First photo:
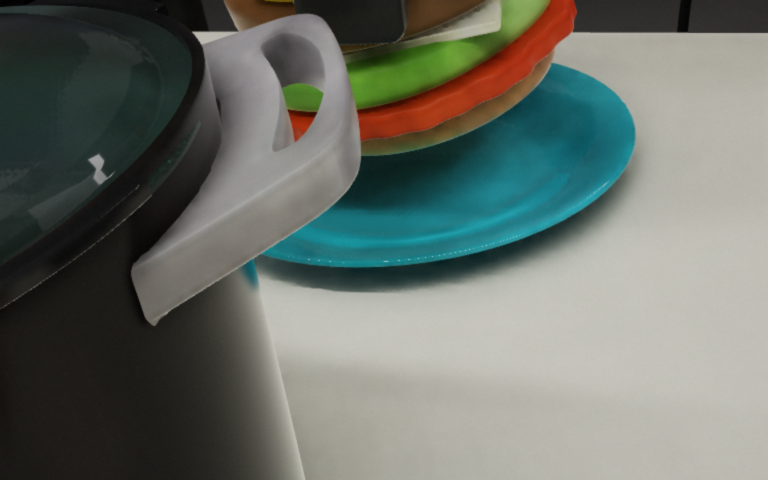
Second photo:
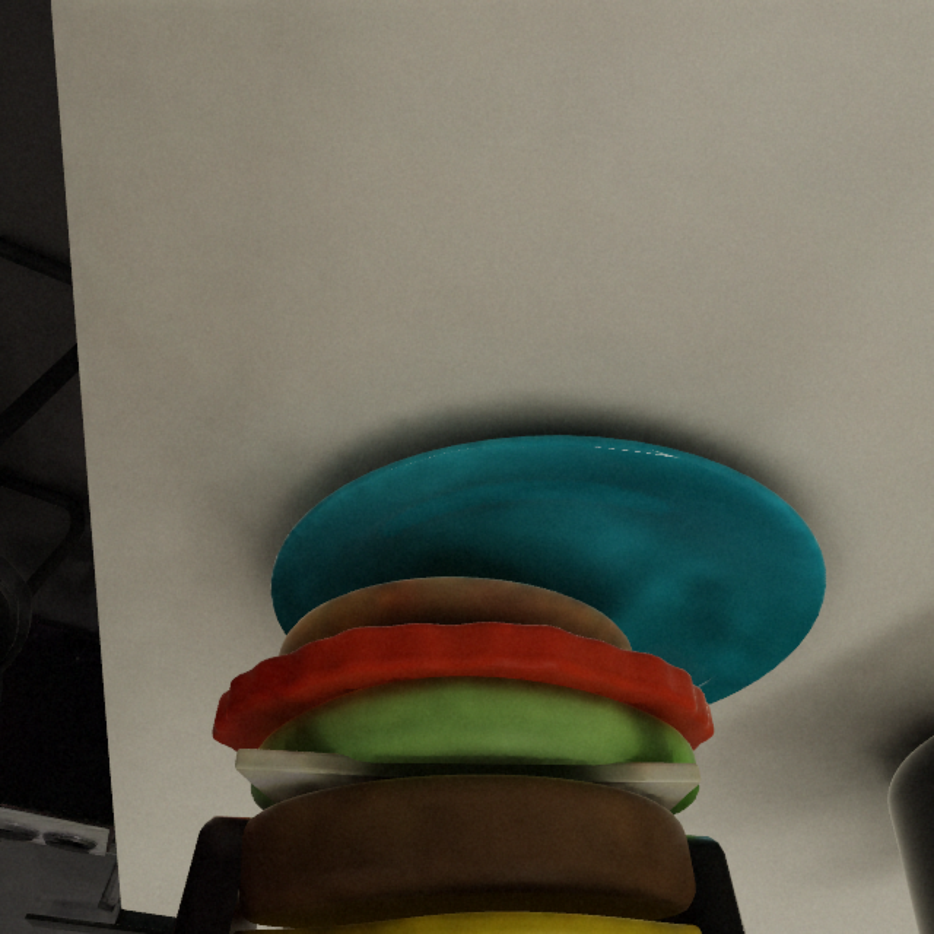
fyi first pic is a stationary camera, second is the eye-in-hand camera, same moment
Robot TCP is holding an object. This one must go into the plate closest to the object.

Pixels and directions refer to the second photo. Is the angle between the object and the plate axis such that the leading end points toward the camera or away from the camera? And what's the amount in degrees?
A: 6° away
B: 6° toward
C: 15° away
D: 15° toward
B
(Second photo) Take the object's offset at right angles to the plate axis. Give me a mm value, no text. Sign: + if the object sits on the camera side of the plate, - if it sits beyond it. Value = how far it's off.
3.0
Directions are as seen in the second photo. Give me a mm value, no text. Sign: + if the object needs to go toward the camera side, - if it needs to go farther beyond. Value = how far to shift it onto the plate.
-3.0
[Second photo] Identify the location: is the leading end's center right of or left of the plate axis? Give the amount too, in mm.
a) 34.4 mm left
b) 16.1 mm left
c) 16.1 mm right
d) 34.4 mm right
b
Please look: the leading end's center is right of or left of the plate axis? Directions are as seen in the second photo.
left
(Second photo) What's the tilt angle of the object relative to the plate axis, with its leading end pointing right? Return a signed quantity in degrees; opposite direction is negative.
-5
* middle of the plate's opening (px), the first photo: (415, 151)
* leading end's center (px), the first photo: (426, 88)
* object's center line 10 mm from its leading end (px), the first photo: (414, 51)
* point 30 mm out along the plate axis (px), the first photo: (391, 28)
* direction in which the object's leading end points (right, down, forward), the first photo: [0.30, 0.80, 0.53]
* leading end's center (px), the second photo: (456, 648)
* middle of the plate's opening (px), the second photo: (544, 623)
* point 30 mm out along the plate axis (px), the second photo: (544, 789)
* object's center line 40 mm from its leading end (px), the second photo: (455, 913)
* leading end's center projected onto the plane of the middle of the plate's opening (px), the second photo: (459, 609)
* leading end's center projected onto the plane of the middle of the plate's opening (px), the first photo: (432, 119)
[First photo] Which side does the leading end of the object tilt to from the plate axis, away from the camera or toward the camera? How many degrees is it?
away, 4°
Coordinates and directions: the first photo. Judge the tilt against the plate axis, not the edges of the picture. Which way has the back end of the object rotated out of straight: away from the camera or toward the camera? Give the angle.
Toward the camera, 4°
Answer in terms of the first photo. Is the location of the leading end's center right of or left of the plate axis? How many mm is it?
right, 5.1 mm
